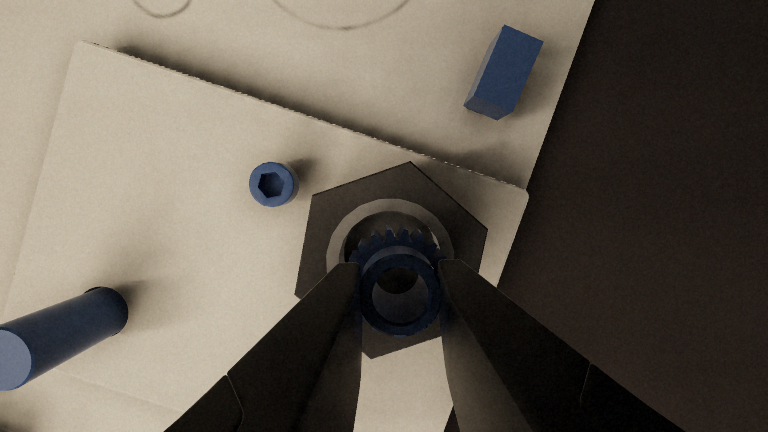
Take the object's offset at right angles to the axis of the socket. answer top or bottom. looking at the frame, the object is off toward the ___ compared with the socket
bottom

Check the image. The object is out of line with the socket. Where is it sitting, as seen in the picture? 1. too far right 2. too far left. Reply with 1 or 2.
1

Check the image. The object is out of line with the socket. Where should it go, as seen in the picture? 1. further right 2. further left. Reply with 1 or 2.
2

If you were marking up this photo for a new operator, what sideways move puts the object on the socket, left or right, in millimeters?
Left, 1.4 mm
